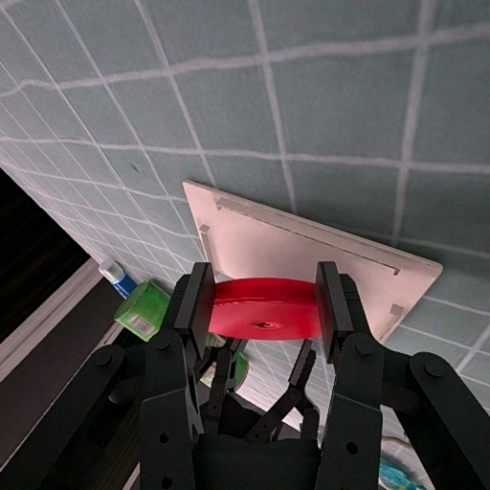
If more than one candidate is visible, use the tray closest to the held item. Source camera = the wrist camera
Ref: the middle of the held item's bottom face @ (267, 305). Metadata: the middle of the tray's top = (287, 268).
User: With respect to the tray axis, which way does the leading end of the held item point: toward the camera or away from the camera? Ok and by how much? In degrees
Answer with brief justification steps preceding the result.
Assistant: Leading end at (267, 305)
10 mm back along its center line: (267, 321)
If it were straight, that would be at (259, 319)
The difference has a component of 0.1 px away from the camera
At about 0.52 px/mm, that's 0.1 / 0.52 = 0.2 mm
Its rear end leans asin(0.2 / 10) = 1° that way, so its leading end points toward the camera
Answer: toward, 1°
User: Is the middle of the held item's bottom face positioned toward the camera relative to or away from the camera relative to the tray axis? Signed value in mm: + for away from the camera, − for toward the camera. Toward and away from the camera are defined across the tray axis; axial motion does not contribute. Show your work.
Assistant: Leading end at (267, 305), tray at (287, 268)
Gap along the axis ≈ 25.9 mm
Pushed straight on, it lands at (284, 273)
Its miss has a component of 5.6 px away from the camera
Scale that way ≈ 0.72 px/mm
Offset = 5.6 / 0.72 = 7.8 mm
Answer: 7.8
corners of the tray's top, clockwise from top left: (177, 179), (449, 270), (381, 345), (209, 268)
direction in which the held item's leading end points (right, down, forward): [0.04, -0.87, 0.49]
